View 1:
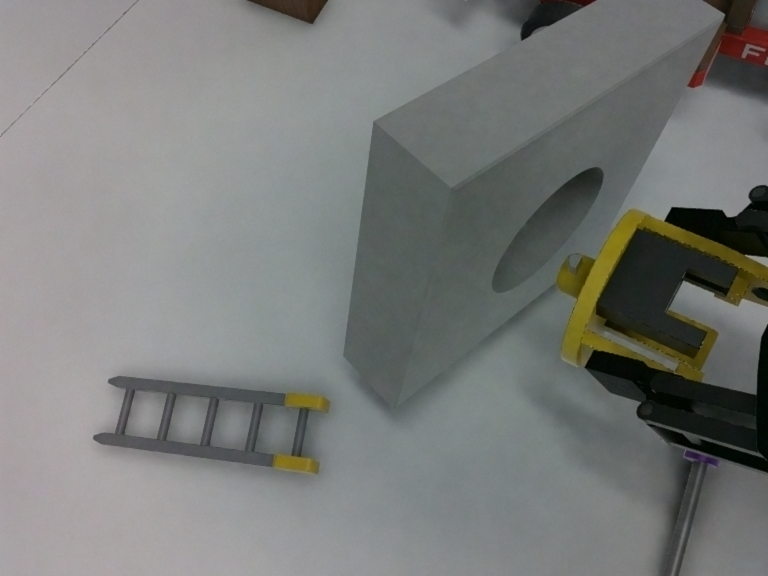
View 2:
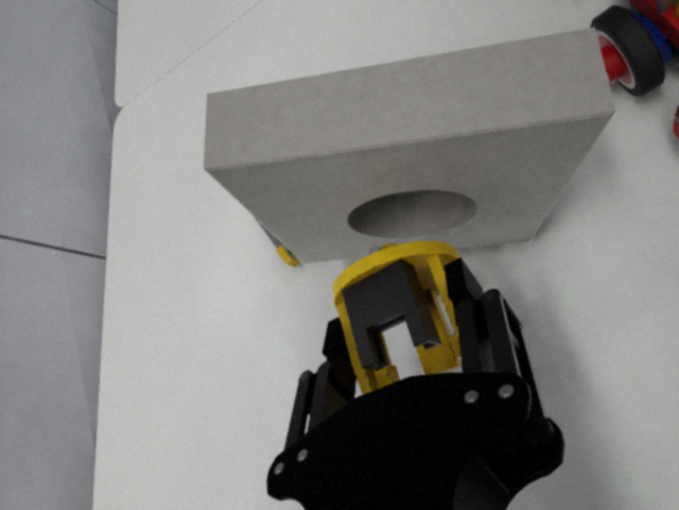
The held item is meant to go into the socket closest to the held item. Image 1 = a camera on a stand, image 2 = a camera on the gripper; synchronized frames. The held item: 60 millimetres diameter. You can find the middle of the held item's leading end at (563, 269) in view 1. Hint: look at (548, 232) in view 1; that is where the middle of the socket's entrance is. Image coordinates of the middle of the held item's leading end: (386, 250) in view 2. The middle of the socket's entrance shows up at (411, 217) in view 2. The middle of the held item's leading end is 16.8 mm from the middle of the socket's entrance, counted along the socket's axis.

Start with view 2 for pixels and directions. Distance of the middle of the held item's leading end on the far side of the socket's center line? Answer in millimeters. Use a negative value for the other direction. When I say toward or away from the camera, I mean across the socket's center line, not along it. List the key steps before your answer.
View 2: leading end at (386, 250), socket at (411, 217)
View 1: leading end at (563, 269), socket at (548, 232)
Let g be the gap along the axis, d the offset away from view 2's camera, and s the offset to the right in view 2
s ≈ -12.8 mm
In view 2 it looks 14.3 mm out along the axis: 0.94 g + 0.35 d + 0.01 s = 14.3
In view 1 it looks 6.8 mm across the axis (down is positive): 0.69 d - 0.73 s = 6.8
Solving: g = 16.7 mm, d = -3.7 mm
Final answer: -3.7

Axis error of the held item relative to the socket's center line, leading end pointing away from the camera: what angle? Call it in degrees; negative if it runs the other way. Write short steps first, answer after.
If it were straight, the held item would be seen about 73° from end-on
It's seen about 63° from end-on
Its tail end leans 73 - 63 = 10° toward the camera, so its leading end points away from the camera
Final answer: 10

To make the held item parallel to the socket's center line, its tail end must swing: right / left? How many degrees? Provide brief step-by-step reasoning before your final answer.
Leading end at (386, 250)
50 mm back along its center line: (420, 351)
If it were straight, that would be at (395, 359)
The difference has a component of 25.9 px right
At about 2.36 px/mm, that's 25.9 / 2.36 = 11.0 mm
Its tail end leans asin(11.0 / 50) = 13° that way, so its leading end points left
Final answer: 13 degrees left

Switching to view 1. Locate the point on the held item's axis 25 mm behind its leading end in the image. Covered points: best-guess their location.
(627, 297)

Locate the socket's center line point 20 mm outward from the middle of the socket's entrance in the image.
(587, 265)

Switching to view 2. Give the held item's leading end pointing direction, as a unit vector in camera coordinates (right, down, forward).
[-0.23, -0.85, 0.47]

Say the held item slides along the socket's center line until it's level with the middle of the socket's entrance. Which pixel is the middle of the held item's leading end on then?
(384, 217)

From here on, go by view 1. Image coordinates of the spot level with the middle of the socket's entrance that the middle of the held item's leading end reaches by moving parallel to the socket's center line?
(529, 241)
